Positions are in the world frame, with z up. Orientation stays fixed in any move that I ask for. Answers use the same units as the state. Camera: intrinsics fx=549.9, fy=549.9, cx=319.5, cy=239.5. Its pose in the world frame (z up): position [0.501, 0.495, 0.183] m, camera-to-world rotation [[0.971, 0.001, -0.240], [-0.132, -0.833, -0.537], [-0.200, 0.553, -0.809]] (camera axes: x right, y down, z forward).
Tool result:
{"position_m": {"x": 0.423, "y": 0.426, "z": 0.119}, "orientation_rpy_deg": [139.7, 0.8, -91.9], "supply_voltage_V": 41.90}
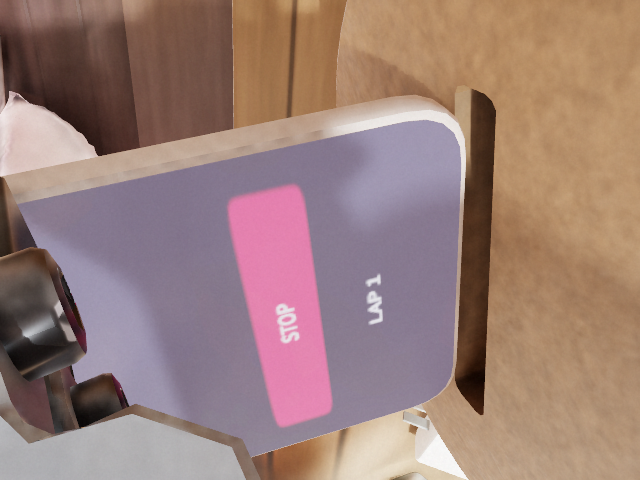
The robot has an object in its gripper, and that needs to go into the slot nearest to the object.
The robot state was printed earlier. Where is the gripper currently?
{"x": 0.423, "y": 0.426, "z": 0.119}

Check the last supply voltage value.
41.90 V

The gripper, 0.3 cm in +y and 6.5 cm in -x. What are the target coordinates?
{"x": 0.358, "y": 0.429, "z": 0.119}
